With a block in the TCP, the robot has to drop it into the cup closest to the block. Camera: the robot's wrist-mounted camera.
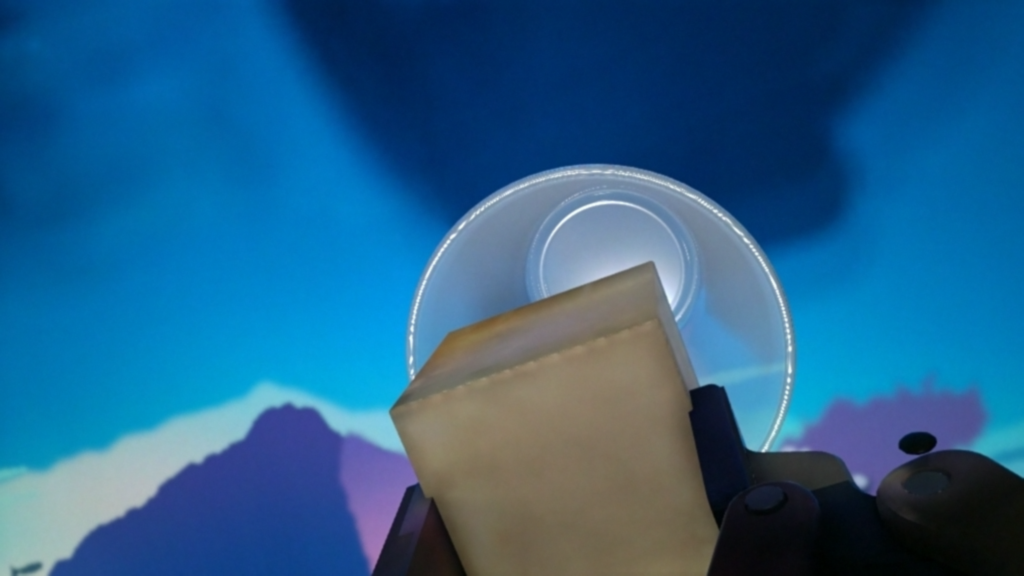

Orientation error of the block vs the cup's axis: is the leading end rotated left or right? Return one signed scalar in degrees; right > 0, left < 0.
-1

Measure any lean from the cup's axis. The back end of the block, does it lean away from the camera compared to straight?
Yes

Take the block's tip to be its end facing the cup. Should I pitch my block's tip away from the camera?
Yes.

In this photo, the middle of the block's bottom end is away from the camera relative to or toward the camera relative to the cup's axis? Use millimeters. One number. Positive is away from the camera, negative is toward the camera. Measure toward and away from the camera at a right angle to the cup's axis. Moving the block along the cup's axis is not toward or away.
7.8

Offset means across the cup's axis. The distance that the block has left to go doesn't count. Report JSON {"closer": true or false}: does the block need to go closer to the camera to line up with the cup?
{"closer": true}

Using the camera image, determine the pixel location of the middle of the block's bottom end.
[586, 397]

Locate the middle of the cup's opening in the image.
[594, 362]

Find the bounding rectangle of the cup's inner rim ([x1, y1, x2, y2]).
[413, 175, 785, 532]

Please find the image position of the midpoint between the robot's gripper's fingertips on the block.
[581, 471]

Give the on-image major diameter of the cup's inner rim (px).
374 px

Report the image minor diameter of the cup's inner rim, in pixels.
356 px

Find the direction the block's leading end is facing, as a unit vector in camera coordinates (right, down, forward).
[0.14, -0.22, 0.96]

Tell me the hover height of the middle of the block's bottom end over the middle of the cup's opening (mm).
2.6 mm

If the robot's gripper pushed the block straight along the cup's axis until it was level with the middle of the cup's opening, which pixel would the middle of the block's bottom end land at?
[587, 393]

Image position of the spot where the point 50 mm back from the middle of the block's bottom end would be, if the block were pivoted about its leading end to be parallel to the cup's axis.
[568, 487]

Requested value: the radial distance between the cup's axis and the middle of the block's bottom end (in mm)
7.8 mm
